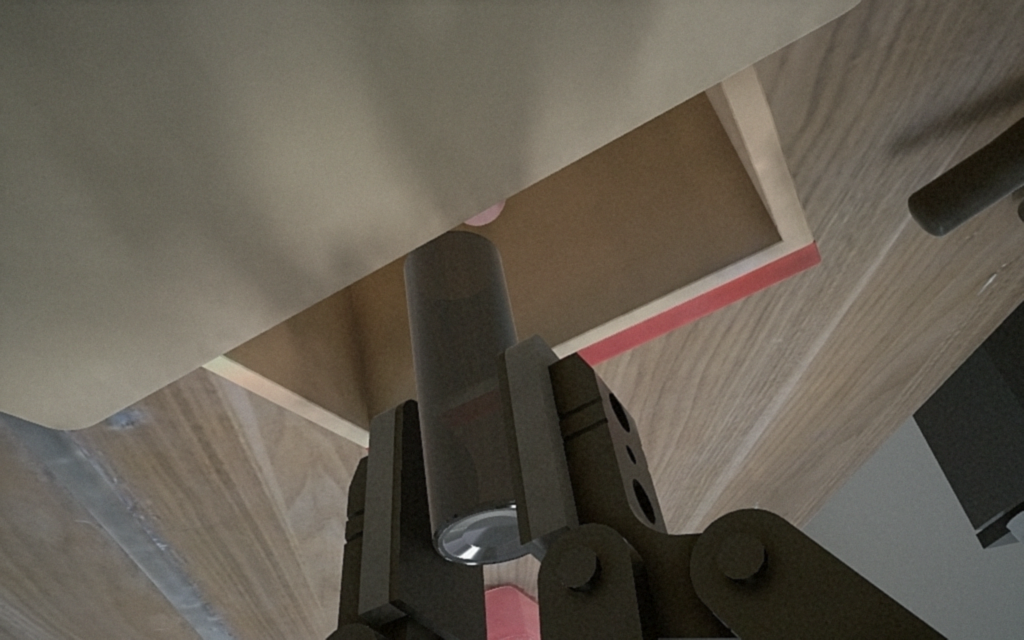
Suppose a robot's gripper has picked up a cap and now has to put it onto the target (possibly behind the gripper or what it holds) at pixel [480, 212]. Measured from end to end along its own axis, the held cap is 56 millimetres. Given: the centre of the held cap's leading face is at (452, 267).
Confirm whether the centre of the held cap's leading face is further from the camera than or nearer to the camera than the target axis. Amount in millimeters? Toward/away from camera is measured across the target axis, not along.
2 mm nearer
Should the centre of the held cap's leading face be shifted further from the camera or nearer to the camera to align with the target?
Further
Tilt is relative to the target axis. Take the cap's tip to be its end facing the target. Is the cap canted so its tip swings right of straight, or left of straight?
Right
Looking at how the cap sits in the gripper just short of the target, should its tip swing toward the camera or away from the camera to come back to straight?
Its tip should swing 7.0° toward the camera.
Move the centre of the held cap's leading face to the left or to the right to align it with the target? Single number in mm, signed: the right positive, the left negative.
8
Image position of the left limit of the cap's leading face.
(404, 276)
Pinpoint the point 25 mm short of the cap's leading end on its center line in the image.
(469, 369)
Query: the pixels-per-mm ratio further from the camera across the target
3.3
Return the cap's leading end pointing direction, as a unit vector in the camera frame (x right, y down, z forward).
[-0.16, -0.74, 0.66]
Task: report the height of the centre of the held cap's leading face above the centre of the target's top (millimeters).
14
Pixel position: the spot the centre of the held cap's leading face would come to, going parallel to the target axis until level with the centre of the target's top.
(441, 214)
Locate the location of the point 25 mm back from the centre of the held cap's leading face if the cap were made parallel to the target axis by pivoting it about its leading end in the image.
(476, 378)
